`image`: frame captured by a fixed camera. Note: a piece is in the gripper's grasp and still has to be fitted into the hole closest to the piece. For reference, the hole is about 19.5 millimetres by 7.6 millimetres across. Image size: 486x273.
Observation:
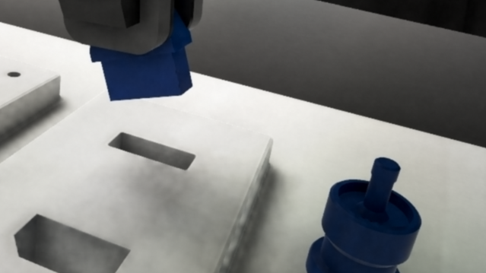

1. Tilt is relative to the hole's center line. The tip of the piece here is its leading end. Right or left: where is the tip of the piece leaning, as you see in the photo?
right
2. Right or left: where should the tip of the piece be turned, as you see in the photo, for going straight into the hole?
left
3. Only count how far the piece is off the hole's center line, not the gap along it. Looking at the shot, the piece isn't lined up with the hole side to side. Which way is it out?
Left
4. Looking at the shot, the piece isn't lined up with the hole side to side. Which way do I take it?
Right
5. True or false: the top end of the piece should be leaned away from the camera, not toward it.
False
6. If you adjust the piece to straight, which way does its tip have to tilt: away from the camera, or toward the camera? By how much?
Away from the camera, 9.0 degrees
